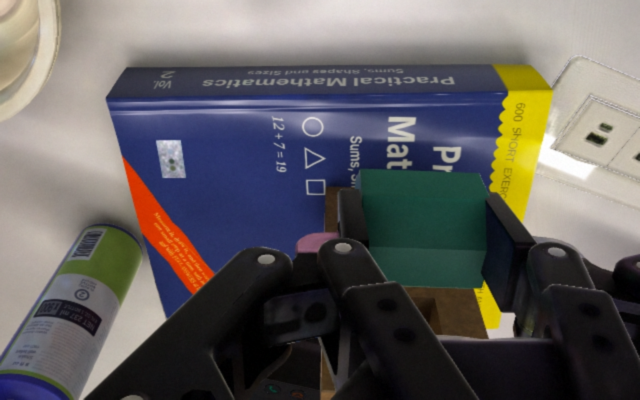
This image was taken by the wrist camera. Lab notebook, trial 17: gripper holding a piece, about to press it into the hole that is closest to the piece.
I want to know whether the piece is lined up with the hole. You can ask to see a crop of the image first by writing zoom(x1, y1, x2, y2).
zoom(280, 80, 600, 400)
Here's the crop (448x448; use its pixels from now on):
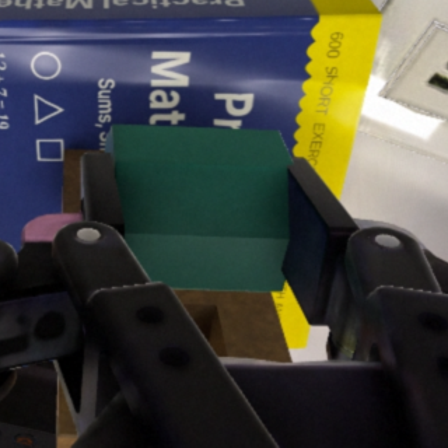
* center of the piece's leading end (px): (178, 267)
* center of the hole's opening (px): (157, 351)
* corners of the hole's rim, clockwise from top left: (87, 300), (216, 304), (238, 409), (89, 404)
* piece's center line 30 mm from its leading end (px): (195, 172)
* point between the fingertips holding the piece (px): (188, 189)
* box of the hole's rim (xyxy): [87, 300, 238, 409]
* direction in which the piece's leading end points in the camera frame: [-0.04, 0.82, 0.57]
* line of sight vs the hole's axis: 41°
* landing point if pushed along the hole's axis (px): (160, 377)
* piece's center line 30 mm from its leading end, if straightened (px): (194, 174)
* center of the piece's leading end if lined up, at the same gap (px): (175, 242)
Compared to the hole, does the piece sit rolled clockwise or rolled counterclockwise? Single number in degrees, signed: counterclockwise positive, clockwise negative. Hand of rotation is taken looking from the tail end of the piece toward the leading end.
1
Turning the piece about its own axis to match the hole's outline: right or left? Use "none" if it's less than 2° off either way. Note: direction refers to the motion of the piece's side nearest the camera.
none
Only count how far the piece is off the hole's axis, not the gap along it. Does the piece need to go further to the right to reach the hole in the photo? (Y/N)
N
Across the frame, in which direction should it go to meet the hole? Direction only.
left
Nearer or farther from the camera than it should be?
nearer
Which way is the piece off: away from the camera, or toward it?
toward
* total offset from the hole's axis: 9.6 mm
